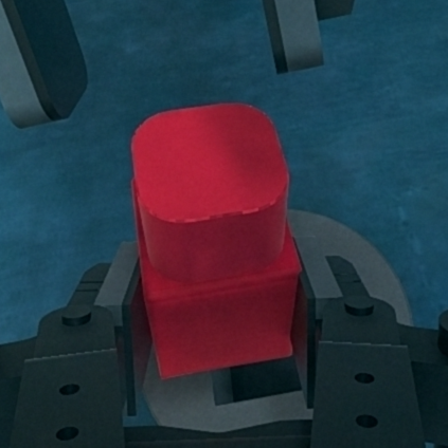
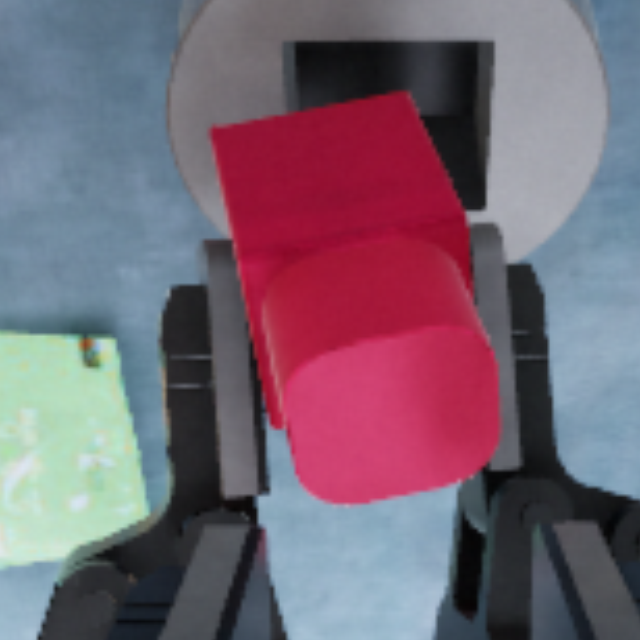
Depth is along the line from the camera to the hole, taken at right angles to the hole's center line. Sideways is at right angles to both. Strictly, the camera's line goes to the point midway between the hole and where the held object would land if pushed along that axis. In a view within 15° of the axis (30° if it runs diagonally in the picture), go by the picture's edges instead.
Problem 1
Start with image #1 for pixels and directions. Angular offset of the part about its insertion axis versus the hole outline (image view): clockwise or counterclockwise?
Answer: counterclockwise
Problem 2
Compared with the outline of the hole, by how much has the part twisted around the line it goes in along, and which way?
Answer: Anticlockwise, 4°.
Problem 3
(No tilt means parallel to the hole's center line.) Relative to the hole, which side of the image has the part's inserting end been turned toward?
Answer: Left
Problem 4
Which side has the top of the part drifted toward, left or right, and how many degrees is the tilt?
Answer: Right, 12°
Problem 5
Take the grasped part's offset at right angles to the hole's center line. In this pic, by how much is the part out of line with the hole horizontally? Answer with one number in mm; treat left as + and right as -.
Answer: +10.3 mm
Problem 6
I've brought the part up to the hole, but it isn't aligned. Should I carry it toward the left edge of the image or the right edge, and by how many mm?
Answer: The right edge, 10.3 mm
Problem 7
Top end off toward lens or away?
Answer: away
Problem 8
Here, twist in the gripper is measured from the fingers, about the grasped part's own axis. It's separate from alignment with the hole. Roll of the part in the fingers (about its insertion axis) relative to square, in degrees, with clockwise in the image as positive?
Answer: -9°
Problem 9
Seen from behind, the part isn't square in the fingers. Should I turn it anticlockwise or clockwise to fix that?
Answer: clockwise
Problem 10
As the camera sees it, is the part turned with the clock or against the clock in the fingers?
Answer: against
